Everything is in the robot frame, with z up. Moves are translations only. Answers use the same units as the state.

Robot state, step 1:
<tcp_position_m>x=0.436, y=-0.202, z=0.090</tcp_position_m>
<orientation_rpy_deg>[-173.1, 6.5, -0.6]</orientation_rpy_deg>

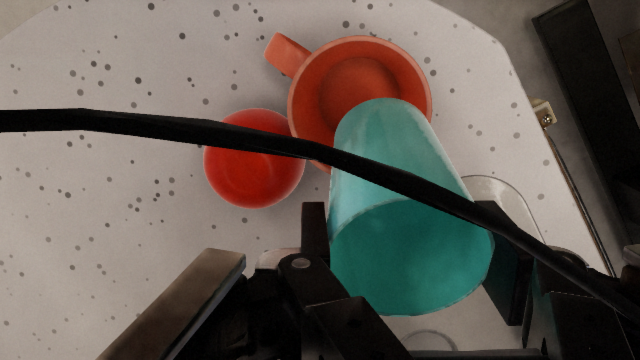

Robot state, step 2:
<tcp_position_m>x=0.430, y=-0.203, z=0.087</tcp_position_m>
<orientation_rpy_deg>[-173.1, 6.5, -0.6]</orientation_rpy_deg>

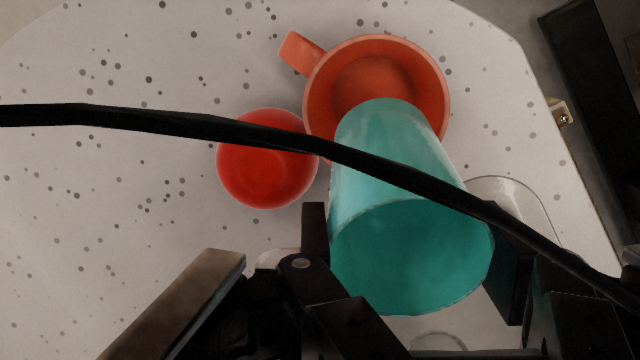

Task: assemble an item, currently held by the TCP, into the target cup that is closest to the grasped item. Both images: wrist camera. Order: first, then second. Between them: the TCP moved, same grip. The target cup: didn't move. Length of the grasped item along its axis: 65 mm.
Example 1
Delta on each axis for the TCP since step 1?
x=-0.006, y=-0.001, z=-0.003
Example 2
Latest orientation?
[-173.1, 6.5, -0.6]
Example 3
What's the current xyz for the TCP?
x=0.430, y=-0.203, z=0.087
